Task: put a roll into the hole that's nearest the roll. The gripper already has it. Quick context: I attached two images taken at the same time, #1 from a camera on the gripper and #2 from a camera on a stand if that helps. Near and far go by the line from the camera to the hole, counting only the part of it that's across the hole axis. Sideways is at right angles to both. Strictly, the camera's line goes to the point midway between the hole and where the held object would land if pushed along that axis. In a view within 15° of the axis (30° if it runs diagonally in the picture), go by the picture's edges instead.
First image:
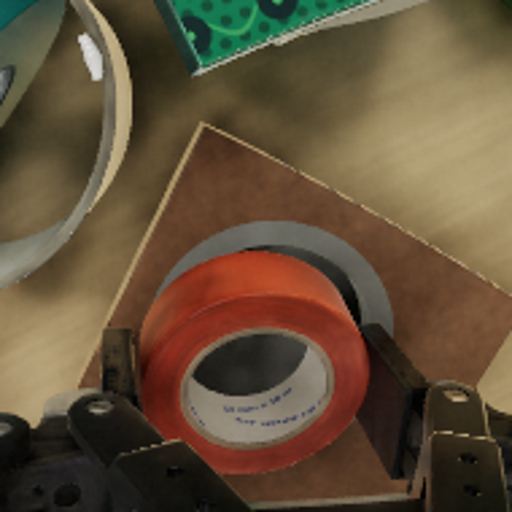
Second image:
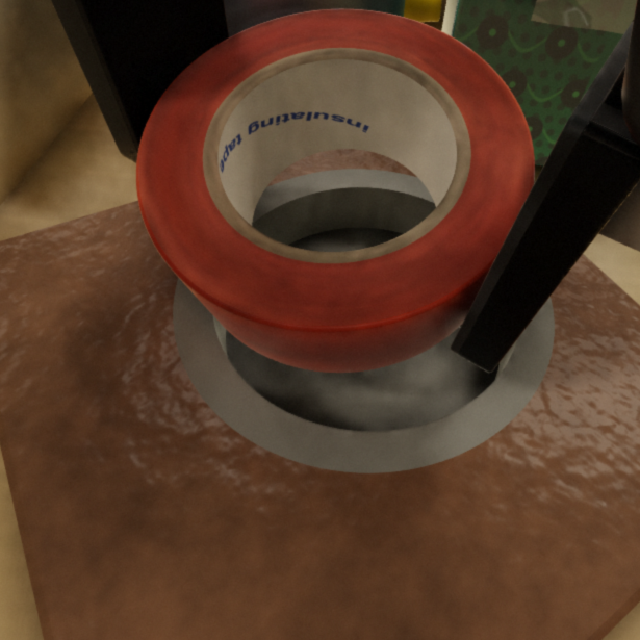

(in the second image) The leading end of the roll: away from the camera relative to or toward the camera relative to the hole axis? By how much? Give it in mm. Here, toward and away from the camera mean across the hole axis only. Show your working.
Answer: The second image: leading end at [346, 225], hole at [370, 287]
The first image: leading end at [245, 345], hole at [271, 346]
Let g be the gap along the axis, d the offset away from the second image's camera, and s the offset to the right in the second image
s ≈ -5.0 mm
In the second image it looks 10.3 mm out along the axis: 0.63 g + 0.77 d + 0.04 s = 10.3
In the first image it looks -2.6 mm out along the axis: 0.39 g - 0.91 d - 0.13 s = -2.6
Solving: g = 8.1 mm, d = 7.0 mm
=> away, 7.0 mm

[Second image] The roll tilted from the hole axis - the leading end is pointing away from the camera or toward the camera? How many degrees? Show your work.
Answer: If it were straight, the roll would be seen about 47° from end-on
It's seen about 33° from end-on
Its tail end leans 47 - 33 = 14° toward the camera, so its leading end points away from the camera
=> away, 14°

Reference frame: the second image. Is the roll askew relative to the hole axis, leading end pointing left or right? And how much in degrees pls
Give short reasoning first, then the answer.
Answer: Leading end at [346, 225]
10 mm back along its center line: [341, 188]
If it were straight, that would be at [347, 177]
The difference has a component of 4.5 px left
At about 6.52 px/mm, that's 4.5 / 6.52 = 0.7 mm
Its tail end leans asin(0.7 / 10) = 4° that way, so its leading end points right
=> right, 4°
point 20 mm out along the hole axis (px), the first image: [283, 377]
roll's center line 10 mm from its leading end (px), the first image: [251, 369]
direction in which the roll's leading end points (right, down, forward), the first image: [-0.02, -0.61, 0.79]
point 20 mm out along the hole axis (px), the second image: [379, 200]
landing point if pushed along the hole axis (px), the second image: [345, 256]
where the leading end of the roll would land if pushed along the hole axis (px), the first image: [242, 333]
